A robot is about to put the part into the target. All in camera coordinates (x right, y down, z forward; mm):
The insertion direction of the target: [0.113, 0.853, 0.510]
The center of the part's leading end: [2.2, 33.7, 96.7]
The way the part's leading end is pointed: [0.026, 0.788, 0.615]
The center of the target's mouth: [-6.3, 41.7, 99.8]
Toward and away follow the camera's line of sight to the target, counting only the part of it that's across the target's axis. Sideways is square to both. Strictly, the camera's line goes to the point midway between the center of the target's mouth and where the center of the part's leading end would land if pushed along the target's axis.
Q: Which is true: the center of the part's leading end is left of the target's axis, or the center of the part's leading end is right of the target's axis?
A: right
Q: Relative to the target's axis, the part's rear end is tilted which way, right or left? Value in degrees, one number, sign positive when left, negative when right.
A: -4
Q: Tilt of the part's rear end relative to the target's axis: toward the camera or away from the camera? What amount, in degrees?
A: toward, 8°
